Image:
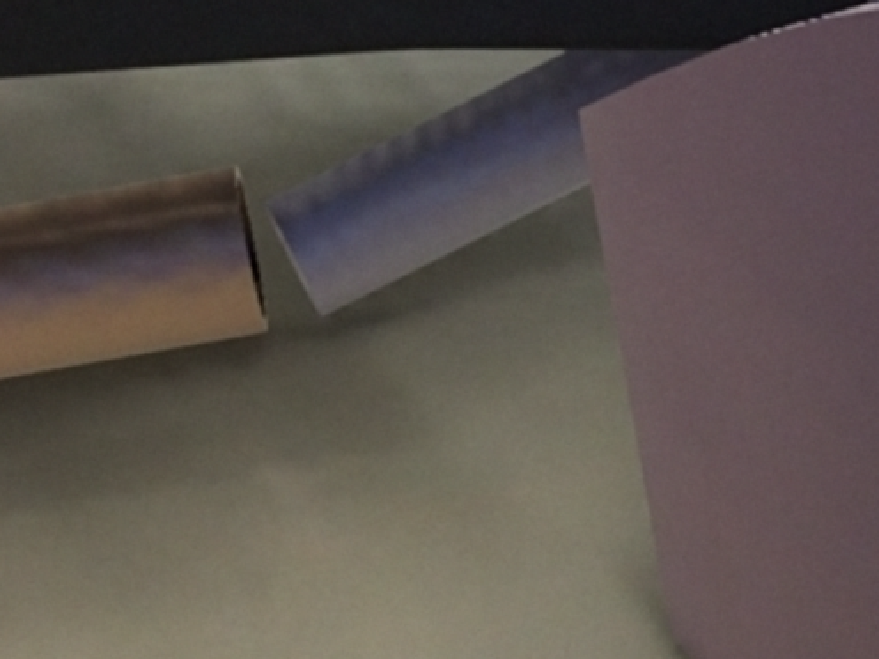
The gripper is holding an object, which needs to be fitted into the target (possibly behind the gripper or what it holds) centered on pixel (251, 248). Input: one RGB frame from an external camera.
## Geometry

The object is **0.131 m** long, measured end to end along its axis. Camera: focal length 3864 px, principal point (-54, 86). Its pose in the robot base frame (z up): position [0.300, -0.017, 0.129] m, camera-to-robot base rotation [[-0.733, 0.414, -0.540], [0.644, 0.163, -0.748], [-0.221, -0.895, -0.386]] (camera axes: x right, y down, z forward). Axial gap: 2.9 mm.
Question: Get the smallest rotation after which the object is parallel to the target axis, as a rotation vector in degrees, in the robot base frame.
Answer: [-9, -9, -12]
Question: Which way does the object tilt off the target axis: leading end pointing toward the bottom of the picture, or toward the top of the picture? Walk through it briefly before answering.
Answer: Leading end at (292, 259)
20 mm back along its center line: (522, 145)
If it were straight, that would be at (547, 214)
The difference has a component of 71.7 px toward the top of the picture
At about 12.9 px/mm, that's 71.7 / 12.9 = 5.6 mm
Its rear end leans asin(5.6 / 20) = 16° that way, so its leading end points toward the bottom of the picture
=> down
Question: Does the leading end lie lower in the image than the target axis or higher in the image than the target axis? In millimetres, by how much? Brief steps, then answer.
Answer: Leading end at (292, 259), target at (251, 248)
Gap along the axis ≈ 2.9 mm
Pushed straight in, it lands at (255, 266)
Its miss has a component of 18.5 px toward the bottom of the picture
Scale that way ≈ 12.84 px/mm
Offset = 18.5 / 12.84 = 1.4 mm
=> lower, 1.4 mm
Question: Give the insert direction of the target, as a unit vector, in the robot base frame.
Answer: [0.72, -0.69, 0.00]
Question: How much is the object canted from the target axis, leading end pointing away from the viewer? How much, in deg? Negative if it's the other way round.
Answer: -5
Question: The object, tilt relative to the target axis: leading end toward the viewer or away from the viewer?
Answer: toward
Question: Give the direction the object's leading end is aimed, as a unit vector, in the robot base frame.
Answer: [0.83, -0.52, -0.21]
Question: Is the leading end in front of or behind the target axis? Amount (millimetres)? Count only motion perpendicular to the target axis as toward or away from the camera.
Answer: Can't tell exactly from this view: probably between 2.0 mm in front and 8.0 mm behind. A closer look or another angle would help.
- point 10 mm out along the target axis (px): (378, 225)
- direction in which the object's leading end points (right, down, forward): [-0.90, 0.44, 0.02]
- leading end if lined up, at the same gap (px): (288, 241)
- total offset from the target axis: 1.6 mm
